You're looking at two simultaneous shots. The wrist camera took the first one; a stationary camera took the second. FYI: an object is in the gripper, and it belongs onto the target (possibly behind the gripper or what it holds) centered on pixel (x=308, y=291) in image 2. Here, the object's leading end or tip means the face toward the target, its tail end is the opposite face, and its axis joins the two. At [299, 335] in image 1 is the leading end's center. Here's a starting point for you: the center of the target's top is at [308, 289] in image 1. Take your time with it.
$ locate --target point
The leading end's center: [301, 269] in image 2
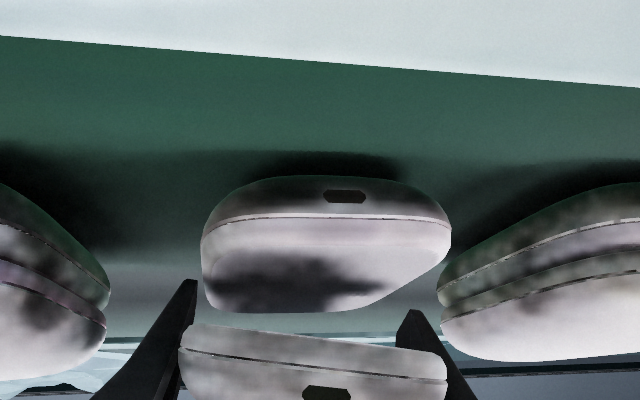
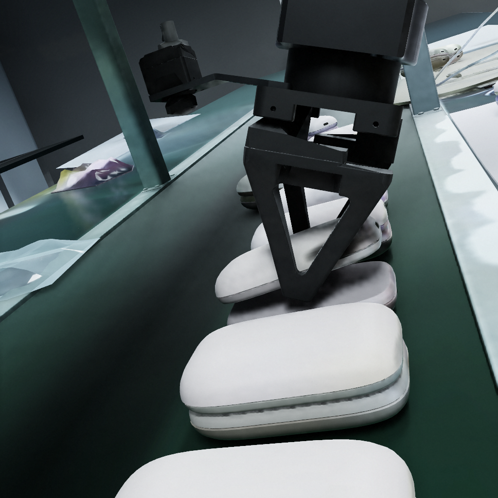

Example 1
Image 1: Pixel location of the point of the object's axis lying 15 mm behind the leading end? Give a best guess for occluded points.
[292, 394]
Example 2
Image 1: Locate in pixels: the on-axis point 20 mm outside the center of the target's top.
[310, 365]
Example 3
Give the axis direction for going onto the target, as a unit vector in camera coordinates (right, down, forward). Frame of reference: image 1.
[-0.04, -0.94, 0.35]
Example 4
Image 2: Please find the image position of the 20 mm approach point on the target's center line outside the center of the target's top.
[298, 259]
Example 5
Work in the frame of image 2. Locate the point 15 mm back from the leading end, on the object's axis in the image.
[291, 245]
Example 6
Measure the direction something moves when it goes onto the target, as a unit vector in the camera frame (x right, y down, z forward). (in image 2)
[0.30, 0.90, 0.30]
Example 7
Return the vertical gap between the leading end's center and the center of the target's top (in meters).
0.012 m
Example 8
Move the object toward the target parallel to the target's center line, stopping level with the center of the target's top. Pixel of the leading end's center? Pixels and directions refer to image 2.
[307, 289]
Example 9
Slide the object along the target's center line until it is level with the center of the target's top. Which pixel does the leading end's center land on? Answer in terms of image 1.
[298, 289]
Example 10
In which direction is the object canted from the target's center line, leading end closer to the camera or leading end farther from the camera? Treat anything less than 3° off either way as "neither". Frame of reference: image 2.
closer
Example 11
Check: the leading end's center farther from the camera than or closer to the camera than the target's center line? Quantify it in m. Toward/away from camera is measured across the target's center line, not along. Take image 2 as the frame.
farther, 0.003 m
